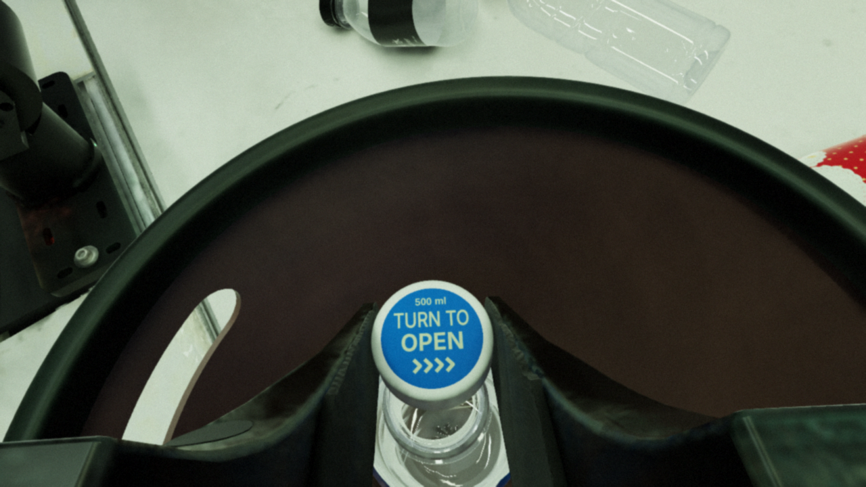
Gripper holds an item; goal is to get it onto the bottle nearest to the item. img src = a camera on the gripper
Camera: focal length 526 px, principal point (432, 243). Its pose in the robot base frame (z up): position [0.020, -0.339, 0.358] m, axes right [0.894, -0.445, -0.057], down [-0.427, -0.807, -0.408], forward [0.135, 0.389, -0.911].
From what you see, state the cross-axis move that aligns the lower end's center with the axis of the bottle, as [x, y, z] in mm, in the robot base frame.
[-5.4, -10.0, 0.0]
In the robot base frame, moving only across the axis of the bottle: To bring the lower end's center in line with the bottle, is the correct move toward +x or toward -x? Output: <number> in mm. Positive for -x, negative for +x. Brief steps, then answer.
Move to the right ≈ -0.4 mm, along [0.90, -0.45, 0.00]
Move toward the bottom of the picture ≈ 11.4 mm, along [-0.45, -0.90, 0.00]
x: -0.4 × 0.9 + 11.4 × -0.45 = -5.5 mm
Answer: 5.5
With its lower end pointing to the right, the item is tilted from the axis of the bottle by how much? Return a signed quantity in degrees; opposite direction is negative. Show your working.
Lower end at (434, 350)
10 mm back along its center line: (432, 341)
If it were straight, that would be at (431, 341)
The difference has a component of 0.8 px to the right
At about 3.98 px/mm, that's 0.8 / 3.98 = 0.2 mm
Its tail end leans asin(0.2 / 10) = 1° that way, so its lower end points to the left
Answer: -1
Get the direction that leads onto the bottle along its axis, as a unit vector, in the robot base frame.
[0.00, 0.00, -1.00]
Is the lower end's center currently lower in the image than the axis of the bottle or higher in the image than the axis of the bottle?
higher
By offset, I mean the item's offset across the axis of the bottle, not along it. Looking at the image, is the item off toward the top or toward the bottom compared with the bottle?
It's off toward the top of the image.
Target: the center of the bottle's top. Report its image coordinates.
(432, 395)
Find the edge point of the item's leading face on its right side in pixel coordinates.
(492, 350)
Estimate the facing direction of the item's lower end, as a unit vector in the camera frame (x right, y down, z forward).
[0.04, 0.42, 0.91]
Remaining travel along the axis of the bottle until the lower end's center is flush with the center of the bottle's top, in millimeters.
Unclear when looking along the axis: probably 0 to 8 mm. A side view would help.
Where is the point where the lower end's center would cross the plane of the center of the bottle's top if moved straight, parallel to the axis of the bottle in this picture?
(434, 351)
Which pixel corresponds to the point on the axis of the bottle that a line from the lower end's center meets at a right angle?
(432, 394)
